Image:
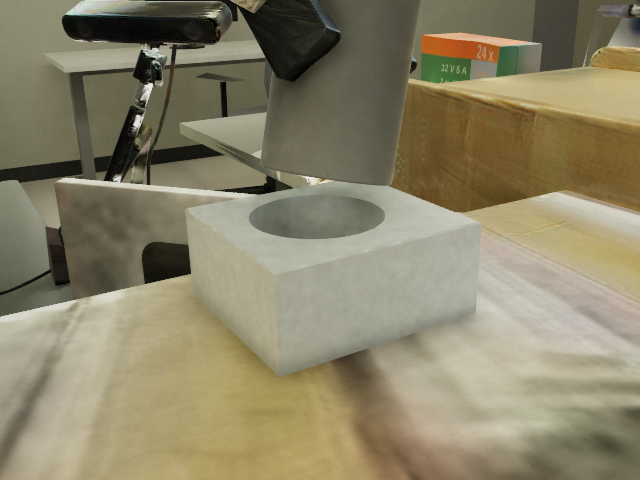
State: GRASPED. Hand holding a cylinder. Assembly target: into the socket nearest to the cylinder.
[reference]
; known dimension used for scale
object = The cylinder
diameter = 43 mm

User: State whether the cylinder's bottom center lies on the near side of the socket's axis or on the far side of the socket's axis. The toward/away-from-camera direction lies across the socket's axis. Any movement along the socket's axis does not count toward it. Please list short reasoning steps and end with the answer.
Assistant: Bottom at [325, 175], socket at [316, 215]
Gap along the axis ≈ 11.4 mm
Pushed straight in, it lands at [326, 209]
Its miss has a component of 5.9 px to the far side
Scale that way ≈ 0.97 px/mm
Offset = 5.9 / 0.97 = 6.1 mm
Answer: far side
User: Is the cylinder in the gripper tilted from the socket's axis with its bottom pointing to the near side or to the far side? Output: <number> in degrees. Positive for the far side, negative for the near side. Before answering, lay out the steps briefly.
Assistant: If it were straight, the cylinder would be seen about 75° from end-on
It's seen about 87° from end-on
Its upper end leans 87 - 75 = 12° to the far side, so its bottom points to the near side
Answer: -12
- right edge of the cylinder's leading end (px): [391, 185]
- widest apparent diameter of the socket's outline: 136 px
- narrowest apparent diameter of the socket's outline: 44 px
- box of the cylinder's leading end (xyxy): [259, 165, 391, 186]
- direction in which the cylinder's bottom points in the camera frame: [-0.15, 0.98, 0.15]
